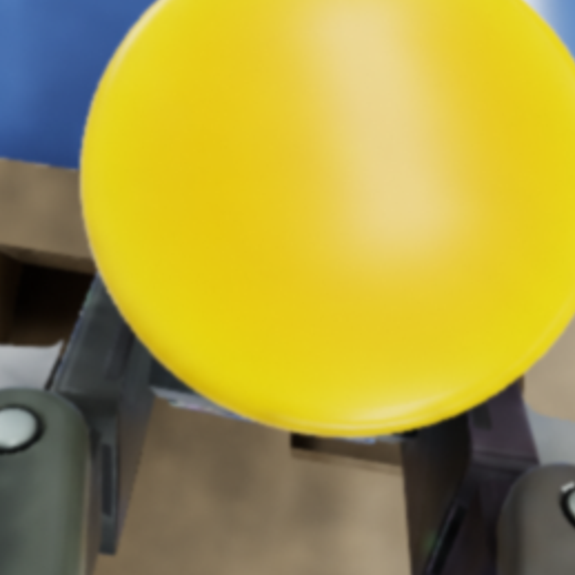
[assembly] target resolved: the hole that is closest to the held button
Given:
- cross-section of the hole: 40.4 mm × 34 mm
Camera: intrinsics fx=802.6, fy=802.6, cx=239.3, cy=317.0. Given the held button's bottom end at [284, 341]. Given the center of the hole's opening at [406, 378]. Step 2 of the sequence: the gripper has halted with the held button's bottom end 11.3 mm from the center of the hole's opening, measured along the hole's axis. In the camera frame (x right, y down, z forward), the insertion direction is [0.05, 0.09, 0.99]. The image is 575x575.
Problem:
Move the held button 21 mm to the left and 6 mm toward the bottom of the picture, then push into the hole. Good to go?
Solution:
No. That move goes the wrong way. Swing the held button's rear end 3 degrees to the left and 6 degrees toward the bottom of the picture, pivoting on its leading end. Move the held button 21 mm to the right and 6 mm toward the bottom of the picture. Then slide it straight in.

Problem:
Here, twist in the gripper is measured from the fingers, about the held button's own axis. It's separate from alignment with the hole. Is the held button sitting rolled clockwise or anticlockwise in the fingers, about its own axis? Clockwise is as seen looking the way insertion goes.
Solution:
Clockwise
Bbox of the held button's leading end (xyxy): [162, 240, 402, 446]
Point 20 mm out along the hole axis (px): [426, 376]
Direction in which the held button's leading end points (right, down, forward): [0.00, 0.19, 0.98]
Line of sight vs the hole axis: 9 degrees
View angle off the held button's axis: 10 degrees
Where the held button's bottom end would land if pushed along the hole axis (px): [284, 345]
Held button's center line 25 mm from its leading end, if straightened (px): [285, 329]
